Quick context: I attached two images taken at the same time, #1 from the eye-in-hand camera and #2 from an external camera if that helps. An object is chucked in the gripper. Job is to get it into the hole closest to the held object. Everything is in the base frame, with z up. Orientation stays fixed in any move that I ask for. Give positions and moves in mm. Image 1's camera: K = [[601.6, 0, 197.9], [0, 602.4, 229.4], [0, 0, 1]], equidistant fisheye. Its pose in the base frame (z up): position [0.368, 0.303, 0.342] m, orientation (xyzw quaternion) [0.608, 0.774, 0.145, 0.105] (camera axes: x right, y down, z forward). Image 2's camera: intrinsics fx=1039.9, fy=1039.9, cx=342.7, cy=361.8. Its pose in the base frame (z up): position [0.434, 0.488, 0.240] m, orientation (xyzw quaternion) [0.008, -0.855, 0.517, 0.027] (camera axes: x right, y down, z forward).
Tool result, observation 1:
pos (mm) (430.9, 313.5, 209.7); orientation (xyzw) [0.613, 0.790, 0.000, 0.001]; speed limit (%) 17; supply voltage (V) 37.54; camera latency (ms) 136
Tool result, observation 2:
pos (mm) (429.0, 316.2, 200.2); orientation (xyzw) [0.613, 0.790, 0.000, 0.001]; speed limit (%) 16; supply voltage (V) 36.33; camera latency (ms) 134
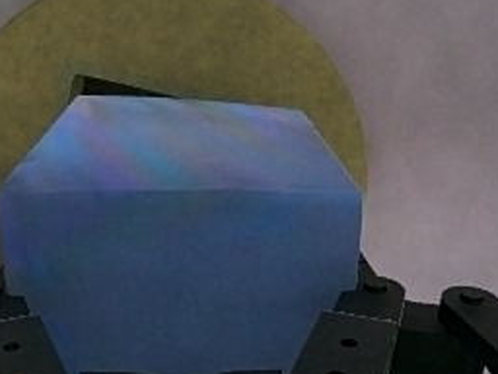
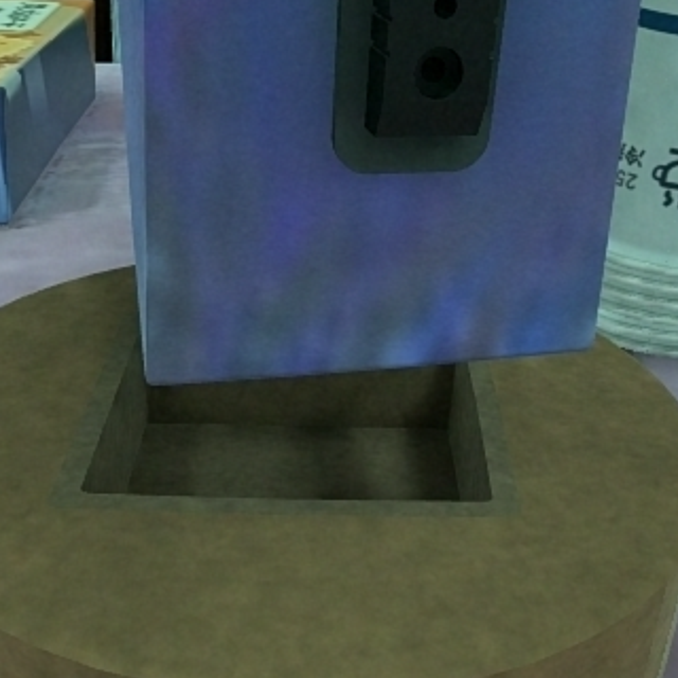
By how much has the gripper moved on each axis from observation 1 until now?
(-1.9, 2.7, -9.5)
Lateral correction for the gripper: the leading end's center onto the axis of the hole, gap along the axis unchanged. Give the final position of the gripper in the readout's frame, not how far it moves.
(435.8, 303.6, 200.2)
